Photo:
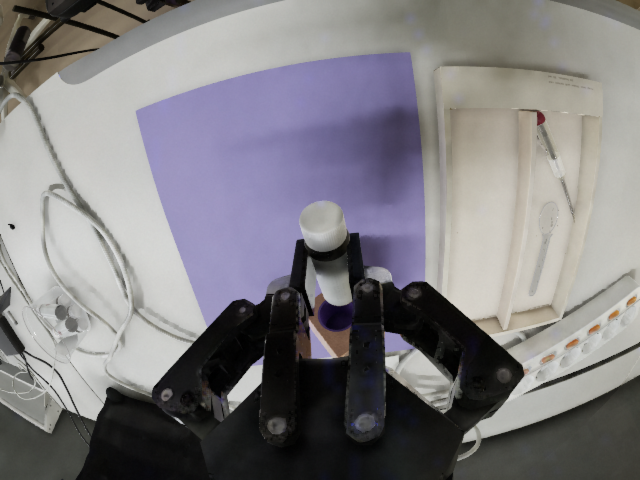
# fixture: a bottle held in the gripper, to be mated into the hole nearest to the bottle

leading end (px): (340, 291)
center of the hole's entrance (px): (337, 313)
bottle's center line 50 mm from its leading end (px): (329, 249)
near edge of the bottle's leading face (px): (344, 306)
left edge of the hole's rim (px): (319, 317)
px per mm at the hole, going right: 1.3
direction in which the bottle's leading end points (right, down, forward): [0.17, 0.59, 0.79]
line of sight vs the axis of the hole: 26 degrees
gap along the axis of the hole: 30.6 mm
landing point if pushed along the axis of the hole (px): (345, 310)
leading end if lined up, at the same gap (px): (331, 294)
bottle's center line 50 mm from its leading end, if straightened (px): (329, 246)
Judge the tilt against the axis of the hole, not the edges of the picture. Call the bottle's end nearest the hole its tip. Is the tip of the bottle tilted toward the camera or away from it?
away
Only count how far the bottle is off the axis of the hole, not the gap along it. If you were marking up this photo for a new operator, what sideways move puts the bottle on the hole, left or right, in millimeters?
Left, 6.1 mm
